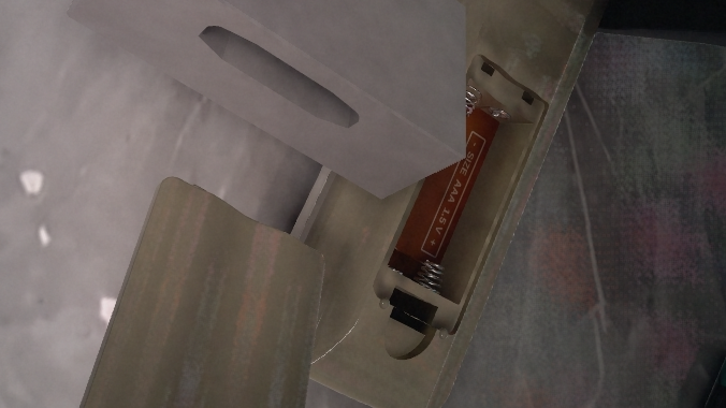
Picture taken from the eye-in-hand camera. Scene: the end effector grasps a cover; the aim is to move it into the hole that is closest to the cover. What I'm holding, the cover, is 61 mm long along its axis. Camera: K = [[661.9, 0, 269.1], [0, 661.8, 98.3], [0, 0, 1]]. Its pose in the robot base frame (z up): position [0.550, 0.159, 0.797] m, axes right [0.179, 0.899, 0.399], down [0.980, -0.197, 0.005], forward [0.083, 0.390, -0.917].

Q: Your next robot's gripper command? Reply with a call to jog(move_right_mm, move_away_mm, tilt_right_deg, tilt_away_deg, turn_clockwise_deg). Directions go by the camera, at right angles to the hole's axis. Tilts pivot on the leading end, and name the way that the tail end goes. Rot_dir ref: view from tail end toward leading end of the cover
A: jog(0.3, -0.3, 0, 1, 0)
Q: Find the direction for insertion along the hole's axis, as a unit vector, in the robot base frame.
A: [-0.65, 0.56, -0.51]
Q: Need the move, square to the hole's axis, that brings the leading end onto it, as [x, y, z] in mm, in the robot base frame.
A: [-0.1, 0.2, 0.3]
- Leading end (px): (249, 209)
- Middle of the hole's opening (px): (282, 79)
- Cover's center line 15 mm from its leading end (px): (222, 324)
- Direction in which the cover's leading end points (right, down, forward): [0.18, -0.75, 0.64]
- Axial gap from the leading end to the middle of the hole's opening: 22.2 mm
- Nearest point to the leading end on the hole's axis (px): (252, 209)
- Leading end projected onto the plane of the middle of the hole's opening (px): (280, 80)
